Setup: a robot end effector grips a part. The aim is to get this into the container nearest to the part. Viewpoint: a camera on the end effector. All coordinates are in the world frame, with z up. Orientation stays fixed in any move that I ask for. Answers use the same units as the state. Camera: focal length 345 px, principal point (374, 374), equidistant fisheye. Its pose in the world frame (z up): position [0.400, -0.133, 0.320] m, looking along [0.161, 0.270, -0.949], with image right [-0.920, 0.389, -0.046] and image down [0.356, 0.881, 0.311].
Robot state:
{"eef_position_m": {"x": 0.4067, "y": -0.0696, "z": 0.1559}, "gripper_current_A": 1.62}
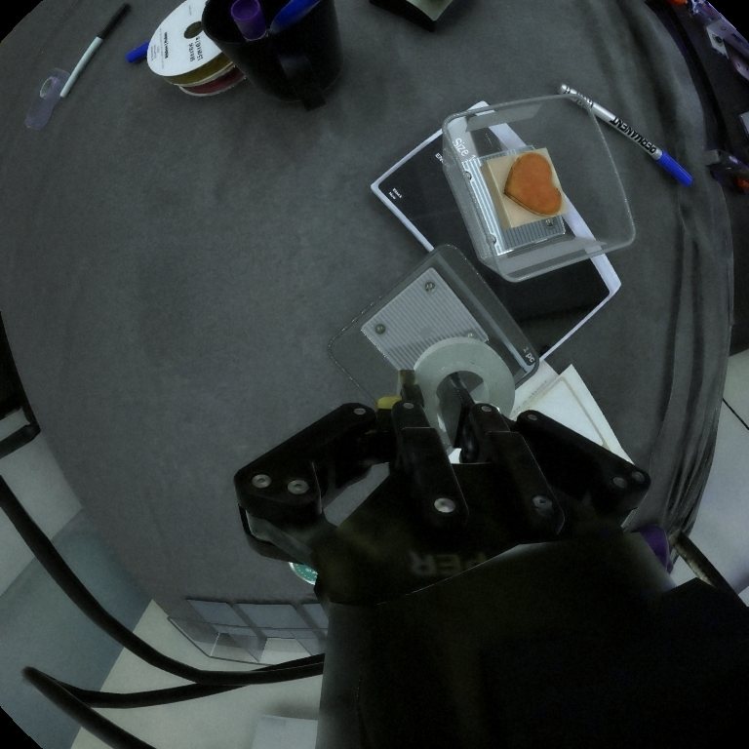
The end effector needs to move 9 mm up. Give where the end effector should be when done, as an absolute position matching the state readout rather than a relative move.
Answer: {"x": 0.4067, "y": -0.0696, "z": 0.1649}
